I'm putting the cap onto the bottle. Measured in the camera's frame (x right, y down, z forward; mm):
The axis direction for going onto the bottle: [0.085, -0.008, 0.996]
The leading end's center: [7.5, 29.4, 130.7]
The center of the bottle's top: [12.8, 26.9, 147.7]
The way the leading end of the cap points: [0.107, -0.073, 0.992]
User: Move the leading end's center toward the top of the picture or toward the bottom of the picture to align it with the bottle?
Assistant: up
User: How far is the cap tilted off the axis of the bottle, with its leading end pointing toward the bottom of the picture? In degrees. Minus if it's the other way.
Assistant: -4
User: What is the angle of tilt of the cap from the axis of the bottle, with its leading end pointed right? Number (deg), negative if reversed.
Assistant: 1
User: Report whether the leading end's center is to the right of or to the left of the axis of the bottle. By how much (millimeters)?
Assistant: left, 3.7 mm
